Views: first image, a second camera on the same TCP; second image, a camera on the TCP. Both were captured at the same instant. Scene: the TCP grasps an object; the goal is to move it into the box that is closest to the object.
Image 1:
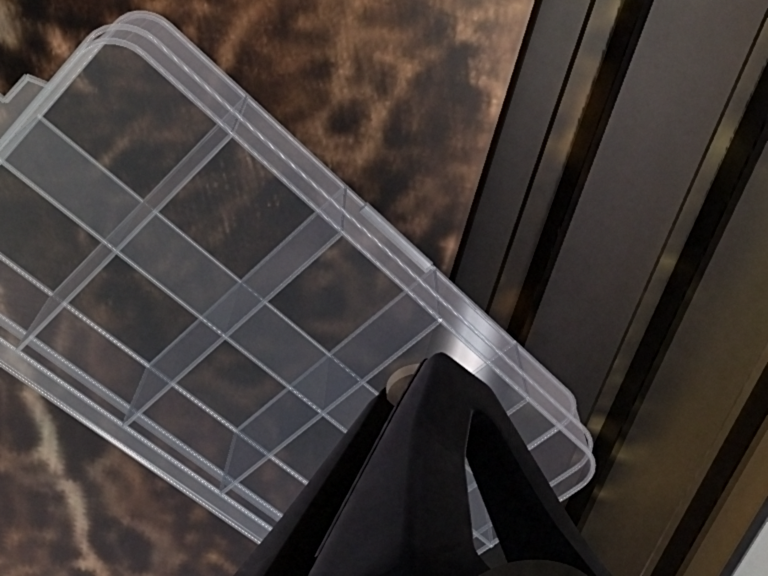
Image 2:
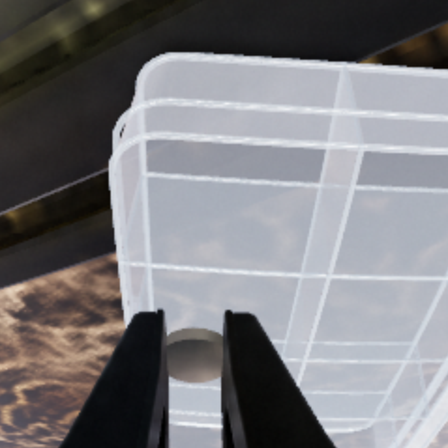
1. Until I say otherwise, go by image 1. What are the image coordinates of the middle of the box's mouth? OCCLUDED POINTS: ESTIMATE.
(331, 328)

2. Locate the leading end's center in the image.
(418, 382)

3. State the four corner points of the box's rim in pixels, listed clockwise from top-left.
(227, 336), (341, 235), (436, 319), (322, 410)

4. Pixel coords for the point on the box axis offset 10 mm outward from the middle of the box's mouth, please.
(328, 360)

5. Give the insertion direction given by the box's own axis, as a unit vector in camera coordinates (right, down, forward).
[0.01, -0.51, 0.86]

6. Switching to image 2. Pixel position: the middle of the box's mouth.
(215, 388)

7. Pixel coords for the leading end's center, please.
(195, 345)

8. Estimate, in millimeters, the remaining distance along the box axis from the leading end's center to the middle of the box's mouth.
2 mm

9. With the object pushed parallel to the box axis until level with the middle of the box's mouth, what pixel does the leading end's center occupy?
(196, 335)

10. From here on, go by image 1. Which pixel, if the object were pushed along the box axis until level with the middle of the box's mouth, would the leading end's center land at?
(417, 376)

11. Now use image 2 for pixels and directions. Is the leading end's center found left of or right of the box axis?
left

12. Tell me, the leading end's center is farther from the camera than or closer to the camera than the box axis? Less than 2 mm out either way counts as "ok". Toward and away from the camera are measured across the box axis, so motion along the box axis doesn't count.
closer

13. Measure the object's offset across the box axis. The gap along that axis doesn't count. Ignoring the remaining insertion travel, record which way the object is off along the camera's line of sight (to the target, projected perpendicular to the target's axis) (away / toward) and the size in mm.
Toward, 19 mm

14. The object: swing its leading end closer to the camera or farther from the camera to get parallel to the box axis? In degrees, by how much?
8° closer
